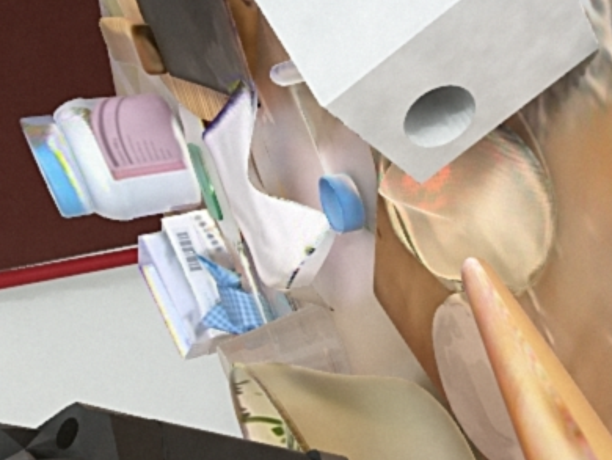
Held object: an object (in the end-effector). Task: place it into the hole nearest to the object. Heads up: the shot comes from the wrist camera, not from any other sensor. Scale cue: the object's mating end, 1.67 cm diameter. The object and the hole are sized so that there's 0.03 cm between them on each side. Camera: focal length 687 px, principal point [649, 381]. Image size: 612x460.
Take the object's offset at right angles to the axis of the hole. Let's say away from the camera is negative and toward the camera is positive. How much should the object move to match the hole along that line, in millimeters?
-1.1 mm

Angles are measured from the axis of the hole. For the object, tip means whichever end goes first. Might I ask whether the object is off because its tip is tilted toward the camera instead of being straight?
Yes

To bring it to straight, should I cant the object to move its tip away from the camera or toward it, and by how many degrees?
Tip away from the camera, 9.3°

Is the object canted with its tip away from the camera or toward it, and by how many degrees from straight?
Tip toward the camera, 9.3°

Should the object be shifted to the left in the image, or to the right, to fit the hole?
It should be shifted to the right.

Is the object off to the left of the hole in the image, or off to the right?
It's off to the left.

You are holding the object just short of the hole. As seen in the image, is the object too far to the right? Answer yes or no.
No

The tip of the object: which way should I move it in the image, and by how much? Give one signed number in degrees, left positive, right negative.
5.5°

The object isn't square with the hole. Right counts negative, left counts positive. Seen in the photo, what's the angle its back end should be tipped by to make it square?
-5.5°

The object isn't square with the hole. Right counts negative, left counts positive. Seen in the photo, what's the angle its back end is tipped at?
5.5°
